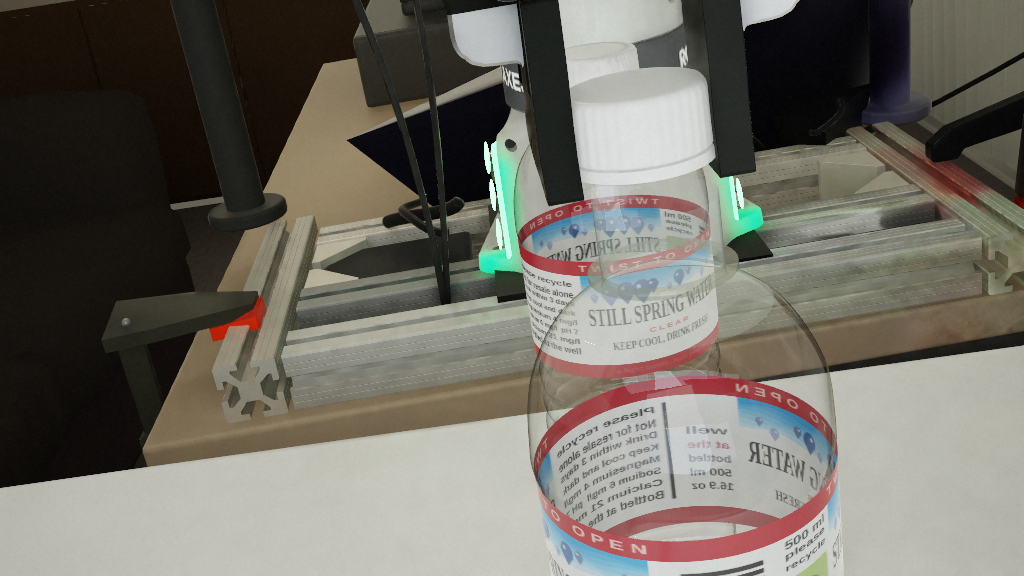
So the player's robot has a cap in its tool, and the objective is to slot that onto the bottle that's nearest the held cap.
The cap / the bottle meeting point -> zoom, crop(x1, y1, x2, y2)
crop(470, 40, 830, 400)
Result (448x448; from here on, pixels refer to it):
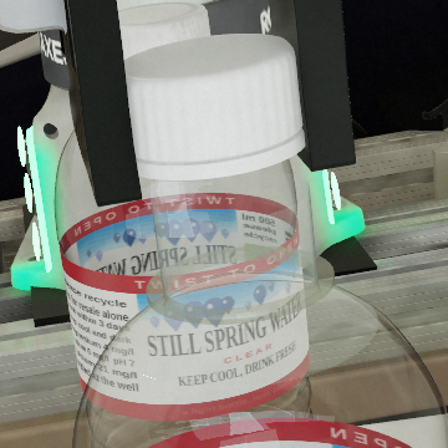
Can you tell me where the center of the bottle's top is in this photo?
(238, 278)
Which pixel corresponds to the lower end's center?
(213, 150)
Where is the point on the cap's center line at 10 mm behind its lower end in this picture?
(205, 86)
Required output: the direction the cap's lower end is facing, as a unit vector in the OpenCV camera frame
[0.15, 0.91, 0.37]
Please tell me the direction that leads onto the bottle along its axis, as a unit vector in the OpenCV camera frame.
[0.15, 0.92, 0.37]
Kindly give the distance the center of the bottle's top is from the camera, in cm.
22.7 cm
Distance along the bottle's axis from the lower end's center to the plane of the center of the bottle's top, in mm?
21.5 mm
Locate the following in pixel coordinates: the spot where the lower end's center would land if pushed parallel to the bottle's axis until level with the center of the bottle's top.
(227, 280)
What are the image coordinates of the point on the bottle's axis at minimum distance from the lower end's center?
(225, 147)
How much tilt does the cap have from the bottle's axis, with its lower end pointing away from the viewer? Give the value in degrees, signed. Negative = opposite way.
0
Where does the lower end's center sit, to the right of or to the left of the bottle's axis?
Left
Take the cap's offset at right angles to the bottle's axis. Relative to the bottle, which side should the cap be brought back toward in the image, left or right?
Right
